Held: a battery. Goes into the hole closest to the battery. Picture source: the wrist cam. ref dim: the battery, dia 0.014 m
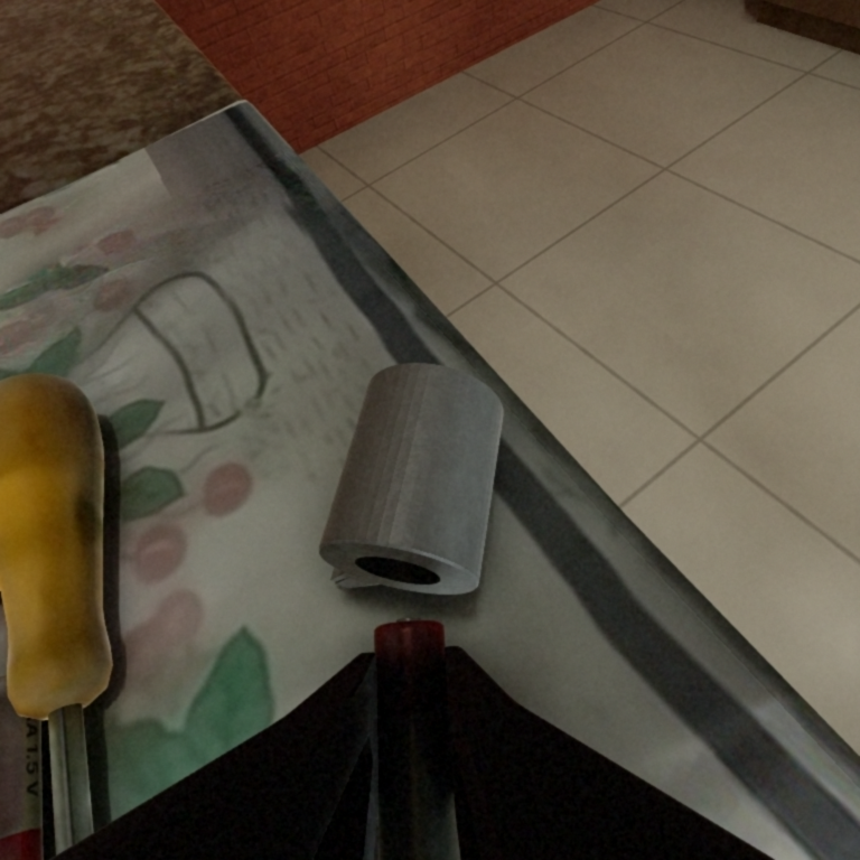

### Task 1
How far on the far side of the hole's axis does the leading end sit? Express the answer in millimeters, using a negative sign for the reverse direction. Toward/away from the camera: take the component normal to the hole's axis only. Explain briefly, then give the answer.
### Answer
Leading end at (408, 618), hole at (397, 571)
Gap along the axis ≈ 8.3 mm
Pushed straight in, it lands at (417, 577)
Its miss has a component of 2.0 px away from the camera
Scale that way ≈ 1.14 px/mm
Offset = 2.0 / 1.14 = 1.8 mm
=> +1.8

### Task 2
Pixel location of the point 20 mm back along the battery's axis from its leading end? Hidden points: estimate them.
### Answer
(414, 733)

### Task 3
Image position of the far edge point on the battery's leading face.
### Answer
(407, 623)

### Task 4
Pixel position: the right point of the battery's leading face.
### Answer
(441, 616)

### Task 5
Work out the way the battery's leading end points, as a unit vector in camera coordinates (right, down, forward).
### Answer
[-0.07, -0.89, 0.46]
